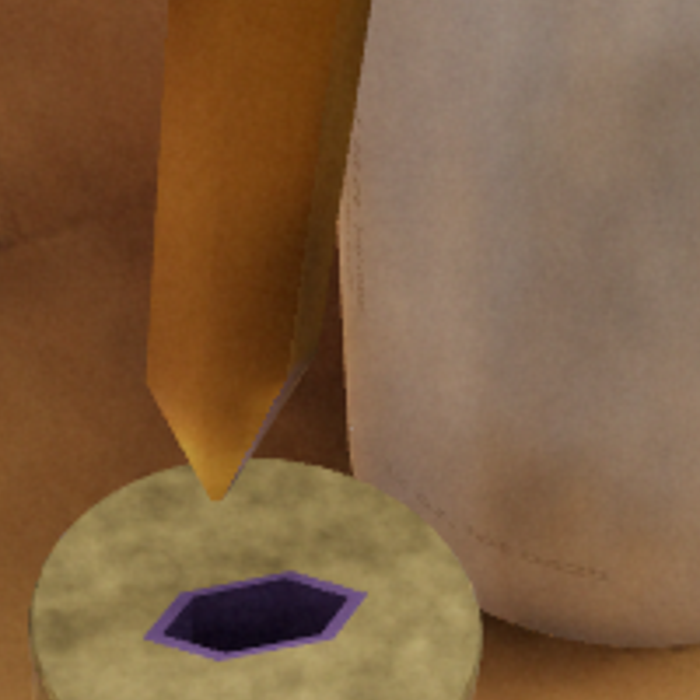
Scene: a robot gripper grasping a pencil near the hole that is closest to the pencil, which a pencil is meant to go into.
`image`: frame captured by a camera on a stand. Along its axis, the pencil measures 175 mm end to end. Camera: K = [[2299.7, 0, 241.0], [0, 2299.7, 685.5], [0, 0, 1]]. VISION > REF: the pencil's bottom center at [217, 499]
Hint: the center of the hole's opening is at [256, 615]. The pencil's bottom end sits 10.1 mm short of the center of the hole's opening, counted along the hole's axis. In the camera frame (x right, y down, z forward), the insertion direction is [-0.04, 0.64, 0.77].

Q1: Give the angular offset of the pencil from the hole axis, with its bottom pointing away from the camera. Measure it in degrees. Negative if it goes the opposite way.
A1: 8
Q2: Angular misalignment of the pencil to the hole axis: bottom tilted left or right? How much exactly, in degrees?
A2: 2 deg left
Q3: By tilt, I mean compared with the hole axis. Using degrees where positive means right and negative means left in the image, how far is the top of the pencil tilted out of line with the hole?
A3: 2°
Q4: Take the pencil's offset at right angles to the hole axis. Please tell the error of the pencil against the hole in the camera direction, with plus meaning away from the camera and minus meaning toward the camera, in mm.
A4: +2 mm
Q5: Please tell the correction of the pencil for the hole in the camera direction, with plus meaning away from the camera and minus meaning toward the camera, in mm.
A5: -2 mm
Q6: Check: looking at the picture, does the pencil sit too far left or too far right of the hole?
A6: Too far left
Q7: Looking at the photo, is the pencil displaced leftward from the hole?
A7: Yes
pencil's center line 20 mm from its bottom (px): [236, 321]
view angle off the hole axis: 42 deg
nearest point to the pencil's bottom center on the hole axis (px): [261, 524]
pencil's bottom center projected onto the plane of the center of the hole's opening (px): [214, 590]
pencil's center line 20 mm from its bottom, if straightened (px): [225, 292]
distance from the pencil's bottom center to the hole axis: 4 mm
